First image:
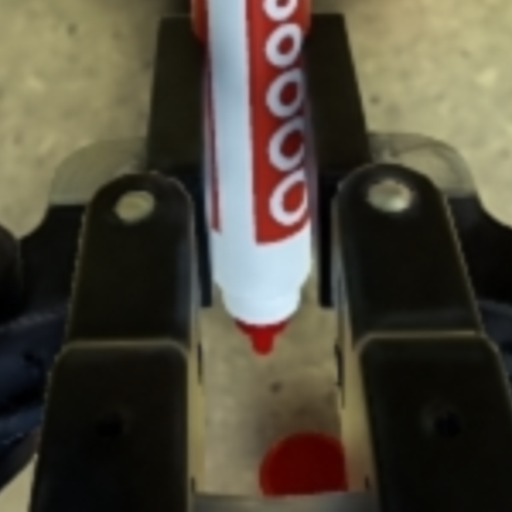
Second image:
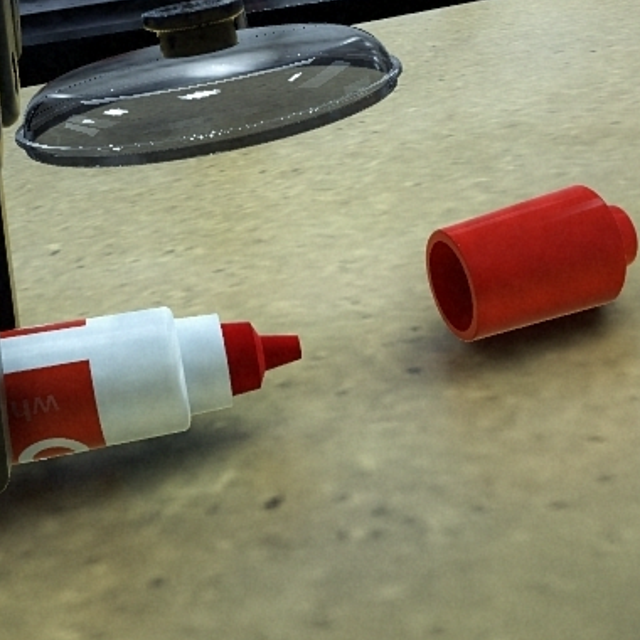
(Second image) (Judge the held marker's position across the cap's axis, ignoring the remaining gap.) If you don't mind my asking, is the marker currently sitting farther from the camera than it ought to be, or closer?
closer
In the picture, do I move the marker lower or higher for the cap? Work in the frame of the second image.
Move it higher in the picture.
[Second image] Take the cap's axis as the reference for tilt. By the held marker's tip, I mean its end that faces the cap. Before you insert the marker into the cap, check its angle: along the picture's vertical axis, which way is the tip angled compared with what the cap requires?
Down
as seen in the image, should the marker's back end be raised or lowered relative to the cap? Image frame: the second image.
it should be lowered.
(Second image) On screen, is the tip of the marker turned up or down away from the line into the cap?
down
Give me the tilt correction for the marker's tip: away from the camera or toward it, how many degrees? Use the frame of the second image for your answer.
Away from the camera, 5.7°
